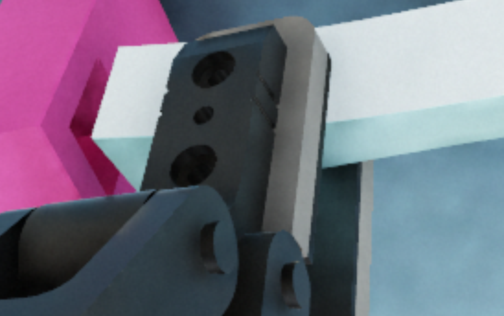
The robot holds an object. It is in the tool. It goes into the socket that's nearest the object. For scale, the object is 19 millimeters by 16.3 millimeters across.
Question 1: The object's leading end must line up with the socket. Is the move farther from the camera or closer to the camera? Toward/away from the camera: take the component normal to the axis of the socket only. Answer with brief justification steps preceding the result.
Leading end at [130, 121], socket at [104, 126]
Gap along the axis ≈ 8.0 mm
Pushed straight in, it lands at [87, 129]
Its miss has a component of 16.5 px closer to the camera
Scale that way ≈ 2.56 px/mm
Offset = 16.5 / 2.56 = 6.4 mm
Final answer: Farther
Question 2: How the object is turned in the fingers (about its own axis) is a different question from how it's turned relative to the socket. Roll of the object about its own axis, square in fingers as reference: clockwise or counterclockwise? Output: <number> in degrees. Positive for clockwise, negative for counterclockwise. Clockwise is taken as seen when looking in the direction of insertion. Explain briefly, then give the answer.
Across its leading end, its midline runs from [117, 168] to [142, 77]
Square in the fingers, that would run from [117, 168] to [142, 77]
So it's rolled about 0°
Final answer: 0
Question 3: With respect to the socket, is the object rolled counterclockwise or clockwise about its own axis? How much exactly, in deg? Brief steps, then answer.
Across its leading end, its midline runs from [117, 168] to [142, 77]
Matched to the socket, that would run from [112, 161] to [146, 84]
So it's rolled about 11° counterclockwise
Final answer: 11 degrees counterclockwise
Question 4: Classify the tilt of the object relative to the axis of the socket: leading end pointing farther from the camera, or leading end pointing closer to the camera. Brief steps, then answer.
If it were straight, the object would be seen about 66° from end-on
It's seen about 59° from end-on
Its back end leans 66 - 59 = 7° closer to the camera, so its leading end points farther from the camera
Final answer: Farther
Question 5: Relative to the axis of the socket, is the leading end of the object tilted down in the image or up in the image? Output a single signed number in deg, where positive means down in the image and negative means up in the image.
0
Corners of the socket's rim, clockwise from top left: [98, 54], [134, 126], [110, 202], [68, 126]
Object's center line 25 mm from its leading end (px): [266, 95]
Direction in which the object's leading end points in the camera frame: [-0.86, 0.23, 0.46]
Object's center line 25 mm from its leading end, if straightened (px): [273, 93]
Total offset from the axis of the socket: 6.5 mm
